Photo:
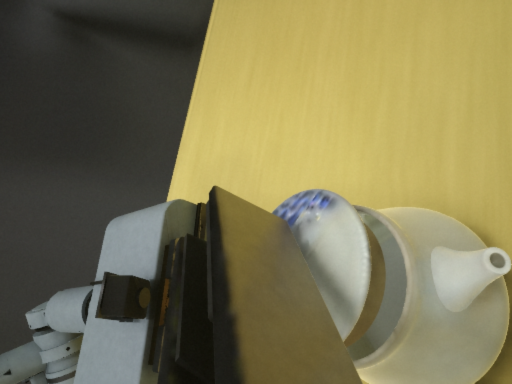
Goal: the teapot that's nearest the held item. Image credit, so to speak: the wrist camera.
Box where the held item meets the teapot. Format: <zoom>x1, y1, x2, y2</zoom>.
<zoom>230, 134, 480, 384</zoom>
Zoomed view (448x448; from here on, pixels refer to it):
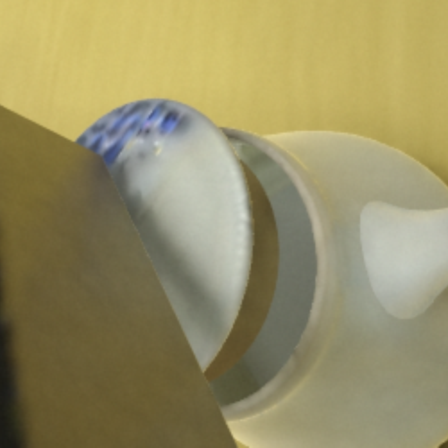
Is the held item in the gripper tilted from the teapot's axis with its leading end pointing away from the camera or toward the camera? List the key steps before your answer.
If it were straight, the held item would be seen about 40° from end-on
It's seen about 44° from end-on
Its back end leans 44 - 40 = 4° away from the camera, so its leading end points toward the camera
=> Toward
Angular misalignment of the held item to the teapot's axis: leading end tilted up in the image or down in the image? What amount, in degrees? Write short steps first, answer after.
Leading end at (174, 259)
10 mm back along its center line: (142, 250)
If it were straight, that would be at (144, 252)
The difference has a component of 1.8 px up in the image
At about 4.89 px/mm, that's 1.8 / 4.89 = 0.4 mm
Its back end leans asin(0.4 / 10) = 2° that way, so its leading end points down in the image
=> 2 degrees down
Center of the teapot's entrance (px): (189, 262)
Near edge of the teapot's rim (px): (314, 291)
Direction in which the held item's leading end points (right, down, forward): [0.78, 0.32, 0.53]
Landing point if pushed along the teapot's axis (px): (186, 262)
